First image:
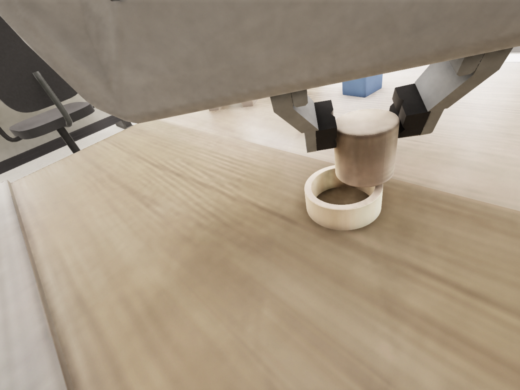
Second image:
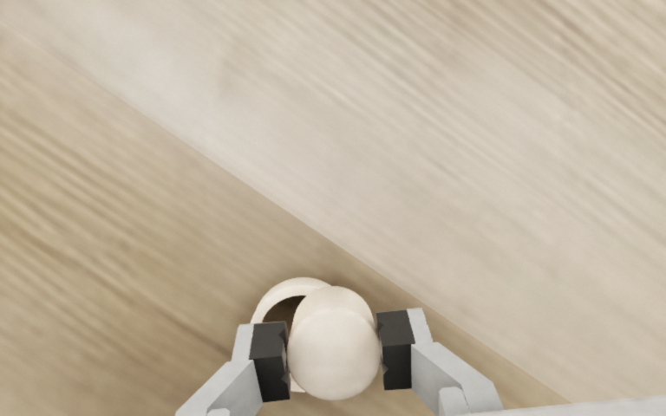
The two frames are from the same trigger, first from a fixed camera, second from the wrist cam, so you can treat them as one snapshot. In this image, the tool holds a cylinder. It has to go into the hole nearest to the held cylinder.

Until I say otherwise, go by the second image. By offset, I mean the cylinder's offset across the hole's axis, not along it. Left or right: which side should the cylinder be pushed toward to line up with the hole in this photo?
left
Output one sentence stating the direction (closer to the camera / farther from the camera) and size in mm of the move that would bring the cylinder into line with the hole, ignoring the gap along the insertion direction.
Move it 7.2 mm farther from the camera.
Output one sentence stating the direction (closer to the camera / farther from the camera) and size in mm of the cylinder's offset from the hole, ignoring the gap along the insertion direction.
The cylinder is 7.2 mm closer to the camera.
